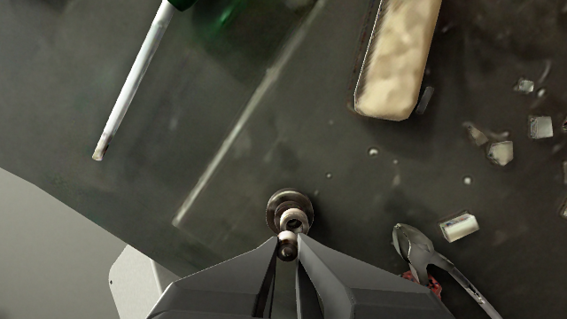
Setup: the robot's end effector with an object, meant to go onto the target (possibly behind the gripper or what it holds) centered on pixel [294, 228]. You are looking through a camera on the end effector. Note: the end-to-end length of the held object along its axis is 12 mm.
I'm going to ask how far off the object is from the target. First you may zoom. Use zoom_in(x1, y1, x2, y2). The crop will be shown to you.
zoom_in(240, 190, 340, 290)
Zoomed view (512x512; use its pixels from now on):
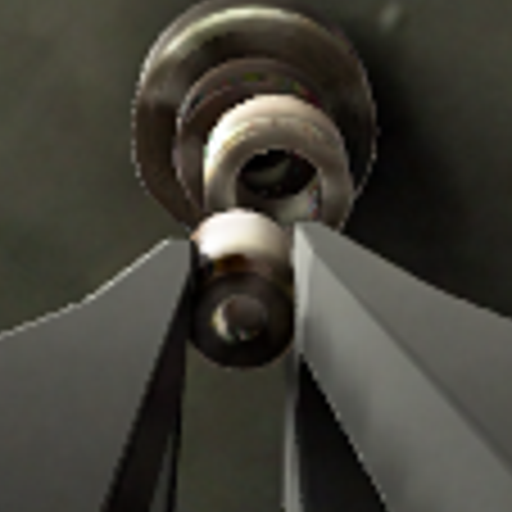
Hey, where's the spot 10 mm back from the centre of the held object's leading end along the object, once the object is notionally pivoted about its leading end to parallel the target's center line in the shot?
(240, 311)
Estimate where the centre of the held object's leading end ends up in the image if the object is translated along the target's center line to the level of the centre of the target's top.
(240, 236)
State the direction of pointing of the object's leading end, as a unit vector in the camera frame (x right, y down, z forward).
[0.02, -0.21, 0.98]
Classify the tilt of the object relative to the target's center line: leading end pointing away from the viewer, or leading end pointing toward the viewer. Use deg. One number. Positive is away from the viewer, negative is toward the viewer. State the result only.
-1
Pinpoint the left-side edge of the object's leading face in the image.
(185, 257)
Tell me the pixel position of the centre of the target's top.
(278, 196)
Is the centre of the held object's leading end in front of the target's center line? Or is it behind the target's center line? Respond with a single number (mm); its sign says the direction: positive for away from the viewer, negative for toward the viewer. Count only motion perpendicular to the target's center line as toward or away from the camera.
4.6
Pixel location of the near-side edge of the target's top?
(276, 125)
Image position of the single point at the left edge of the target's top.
(203, 197)
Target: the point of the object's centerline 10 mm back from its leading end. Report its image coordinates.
(240, 314)
